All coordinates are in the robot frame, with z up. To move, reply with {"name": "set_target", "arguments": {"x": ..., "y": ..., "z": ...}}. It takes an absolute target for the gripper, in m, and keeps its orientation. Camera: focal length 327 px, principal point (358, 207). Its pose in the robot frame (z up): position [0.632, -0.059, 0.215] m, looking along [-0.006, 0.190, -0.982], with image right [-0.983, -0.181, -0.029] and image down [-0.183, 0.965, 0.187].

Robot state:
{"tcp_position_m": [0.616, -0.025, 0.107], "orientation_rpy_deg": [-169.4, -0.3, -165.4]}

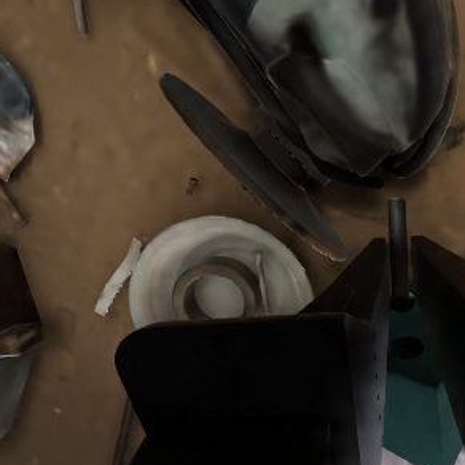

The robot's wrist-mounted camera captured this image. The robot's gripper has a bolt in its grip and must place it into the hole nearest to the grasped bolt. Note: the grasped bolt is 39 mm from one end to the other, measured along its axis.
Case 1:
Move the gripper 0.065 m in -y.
{"name": "set_target", "arguments": {"x": 0.616, "y": -0.090, "z": 0.107}}

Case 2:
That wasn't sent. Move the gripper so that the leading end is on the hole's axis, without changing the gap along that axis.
{"name": "set_target", "arguments": {"x": 0.616, "y": -0.025, "z": 0.107}}
